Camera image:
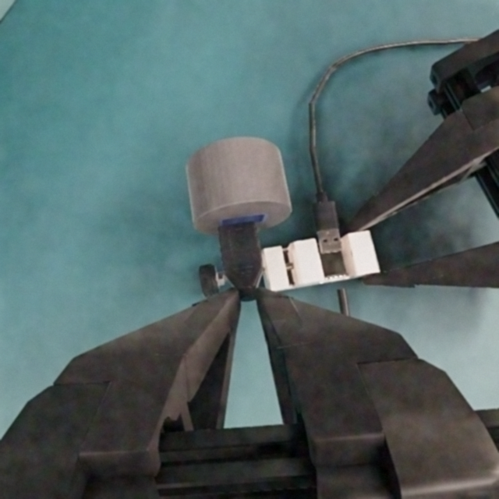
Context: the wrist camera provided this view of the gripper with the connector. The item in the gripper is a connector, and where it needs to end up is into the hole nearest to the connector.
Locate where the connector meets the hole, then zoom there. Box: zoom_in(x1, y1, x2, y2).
zoom_in(160, 150, 300, 290)
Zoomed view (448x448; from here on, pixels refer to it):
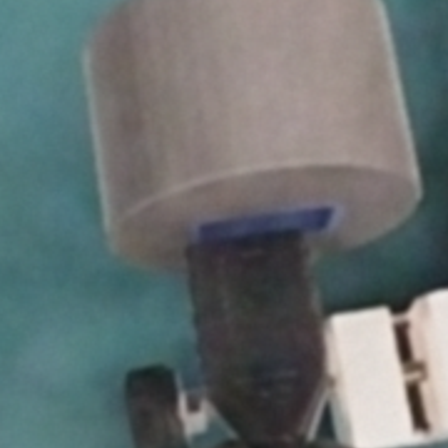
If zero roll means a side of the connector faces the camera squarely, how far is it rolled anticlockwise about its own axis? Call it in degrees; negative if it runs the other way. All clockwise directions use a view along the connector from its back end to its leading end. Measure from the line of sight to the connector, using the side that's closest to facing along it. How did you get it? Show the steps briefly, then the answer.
Across its leading end, its midline runs from (184, 256) to (303, 239)
Square to the camera, that would run from (185, 258) to (303, 238)
So it's rolled about 2° clockwise
Final answer: -2
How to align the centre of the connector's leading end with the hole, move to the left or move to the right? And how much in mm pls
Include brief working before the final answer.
Leading end at (244, 248), hole at (266, 226)
Gap along the axis ≈ 1.4 mm
Pushed straight in, it lands at (242, 239)
Its miss has a component of 25.3 px to the left
Scale that way ≈ 6.97 px/mm
Offset = 25.3 / 6.97 = 3.6 mm
Final answer: right, 3.6 mm
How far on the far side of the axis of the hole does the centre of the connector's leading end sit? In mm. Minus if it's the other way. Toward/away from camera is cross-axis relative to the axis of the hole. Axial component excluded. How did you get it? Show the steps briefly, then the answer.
Leading end at (244, 248), hole at (266, 226)
Gap along the axis ≈ 1.4 mm
Pushed straight in, it lands at (242, 239)
Its miss has a component of 8.4 px further from the camera
Scale that way ≈ 2.16 px/mm
Offset = 8.4 / 2.16 = 3.9 mm
Final answer: +3.9
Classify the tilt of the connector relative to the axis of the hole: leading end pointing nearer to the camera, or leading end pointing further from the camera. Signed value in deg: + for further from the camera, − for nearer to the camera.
+11
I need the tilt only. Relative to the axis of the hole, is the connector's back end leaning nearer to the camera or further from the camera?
nearer
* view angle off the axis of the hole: 72°
